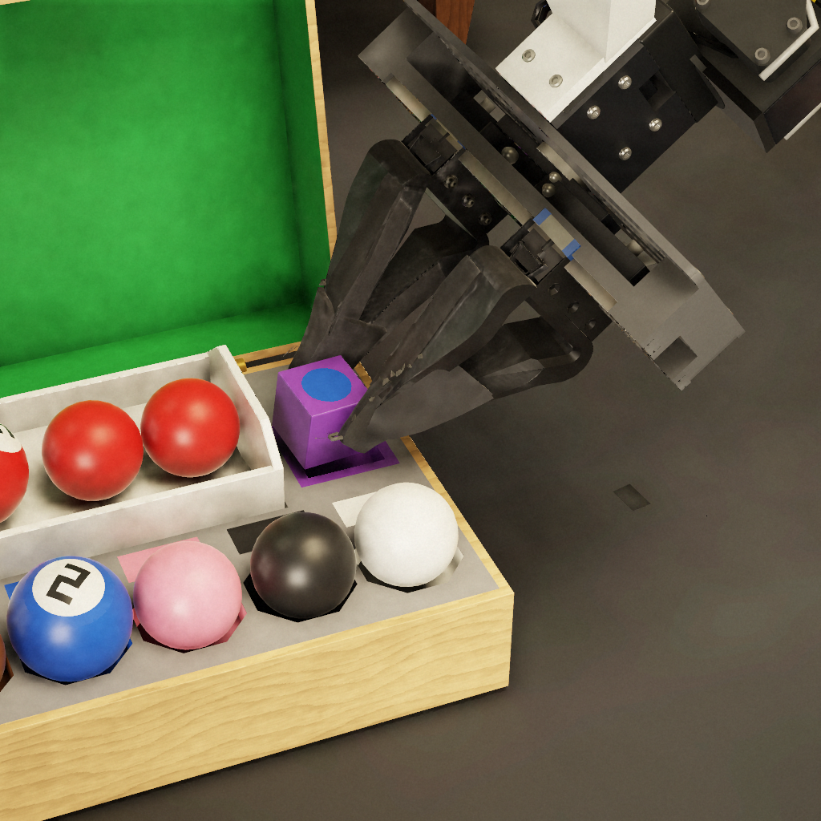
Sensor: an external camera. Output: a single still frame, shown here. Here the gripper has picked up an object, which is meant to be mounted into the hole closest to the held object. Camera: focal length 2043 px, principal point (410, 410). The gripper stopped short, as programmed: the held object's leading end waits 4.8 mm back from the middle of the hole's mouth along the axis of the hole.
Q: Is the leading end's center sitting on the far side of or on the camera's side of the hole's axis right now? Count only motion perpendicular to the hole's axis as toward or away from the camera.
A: Camera's side
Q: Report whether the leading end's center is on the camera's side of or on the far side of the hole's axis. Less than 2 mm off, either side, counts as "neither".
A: Camera's side
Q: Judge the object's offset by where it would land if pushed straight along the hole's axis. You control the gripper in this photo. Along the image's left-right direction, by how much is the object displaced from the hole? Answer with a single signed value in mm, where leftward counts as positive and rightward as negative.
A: +4.1 mm
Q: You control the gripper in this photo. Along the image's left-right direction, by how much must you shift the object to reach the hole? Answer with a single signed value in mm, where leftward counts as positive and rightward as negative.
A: -4.1 mm
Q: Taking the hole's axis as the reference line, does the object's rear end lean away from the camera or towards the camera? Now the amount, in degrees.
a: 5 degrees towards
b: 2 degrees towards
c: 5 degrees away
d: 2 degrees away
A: a
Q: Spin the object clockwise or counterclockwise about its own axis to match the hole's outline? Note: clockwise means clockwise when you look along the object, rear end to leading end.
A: Clockwise
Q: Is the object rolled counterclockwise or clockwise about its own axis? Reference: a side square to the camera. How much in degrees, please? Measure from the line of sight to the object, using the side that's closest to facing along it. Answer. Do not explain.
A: Counterclockwise, 34 degrees
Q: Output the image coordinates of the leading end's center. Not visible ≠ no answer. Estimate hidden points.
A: (319, 438)
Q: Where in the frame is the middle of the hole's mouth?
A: (332, 445)
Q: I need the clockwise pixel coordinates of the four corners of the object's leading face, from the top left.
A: (270, 424), (333, 406), (367, 451), (304, 471)
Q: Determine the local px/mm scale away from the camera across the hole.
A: 2.0
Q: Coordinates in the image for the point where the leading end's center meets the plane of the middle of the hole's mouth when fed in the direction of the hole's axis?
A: (319, 450)
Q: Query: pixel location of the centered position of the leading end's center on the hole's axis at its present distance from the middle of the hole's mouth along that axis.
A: (332, 432)
